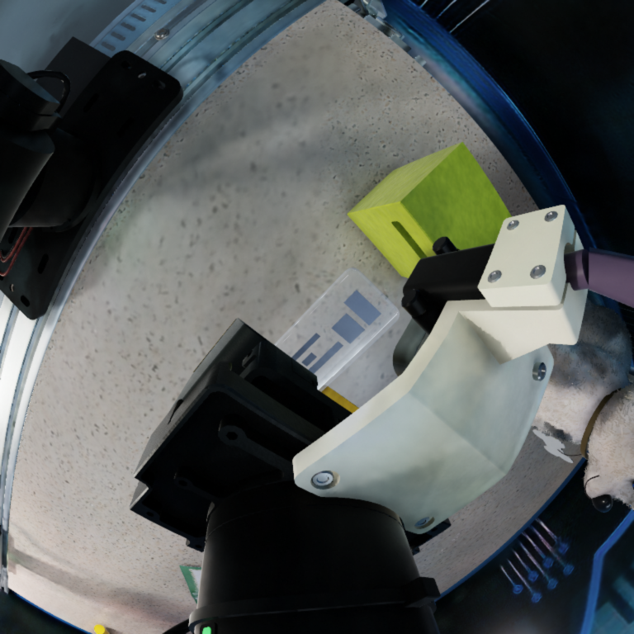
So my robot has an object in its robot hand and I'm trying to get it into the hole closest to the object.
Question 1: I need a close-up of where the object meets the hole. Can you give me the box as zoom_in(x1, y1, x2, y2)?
zoom_in(260, 180, 490, 410)
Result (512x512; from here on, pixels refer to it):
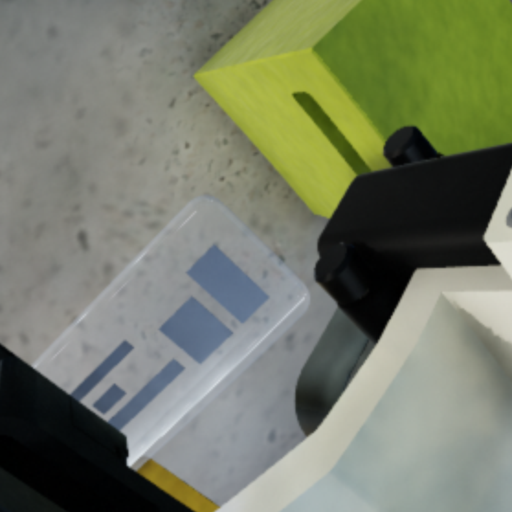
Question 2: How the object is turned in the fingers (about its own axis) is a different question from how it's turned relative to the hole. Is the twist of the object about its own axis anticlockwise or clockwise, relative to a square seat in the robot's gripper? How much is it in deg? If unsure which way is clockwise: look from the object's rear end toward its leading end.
0°
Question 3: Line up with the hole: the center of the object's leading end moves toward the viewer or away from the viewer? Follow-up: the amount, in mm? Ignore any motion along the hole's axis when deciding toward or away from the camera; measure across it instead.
5.9 mm away
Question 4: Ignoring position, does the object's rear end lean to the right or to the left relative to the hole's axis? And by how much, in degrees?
0°
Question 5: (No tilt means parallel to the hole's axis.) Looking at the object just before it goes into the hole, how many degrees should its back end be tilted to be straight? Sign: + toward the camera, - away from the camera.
+10°
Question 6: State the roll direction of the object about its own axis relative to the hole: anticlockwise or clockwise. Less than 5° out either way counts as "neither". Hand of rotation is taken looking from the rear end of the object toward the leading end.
neither
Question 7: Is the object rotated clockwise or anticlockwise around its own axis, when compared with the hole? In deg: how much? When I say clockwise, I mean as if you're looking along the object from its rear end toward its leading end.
1° clockwise
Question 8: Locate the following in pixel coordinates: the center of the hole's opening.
(351, 156)
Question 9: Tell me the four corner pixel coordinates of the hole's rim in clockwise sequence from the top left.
(289, 93), (308, 91), (409, 220), (387, 214)
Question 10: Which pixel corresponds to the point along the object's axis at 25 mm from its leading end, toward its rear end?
(185, 321)
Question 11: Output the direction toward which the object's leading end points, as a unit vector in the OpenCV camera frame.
[0.68, -0.70, -0.23]
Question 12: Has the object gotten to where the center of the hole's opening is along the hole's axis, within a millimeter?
no
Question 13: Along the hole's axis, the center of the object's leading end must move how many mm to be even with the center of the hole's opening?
30.6 mm
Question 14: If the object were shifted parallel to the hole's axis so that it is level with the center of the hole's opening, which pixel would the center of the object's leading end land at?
(355, 149)
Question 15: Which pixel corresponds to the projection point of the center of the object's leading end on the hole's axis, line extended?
(263, 247)
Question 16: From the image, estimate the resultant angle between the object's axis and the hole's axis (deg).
10
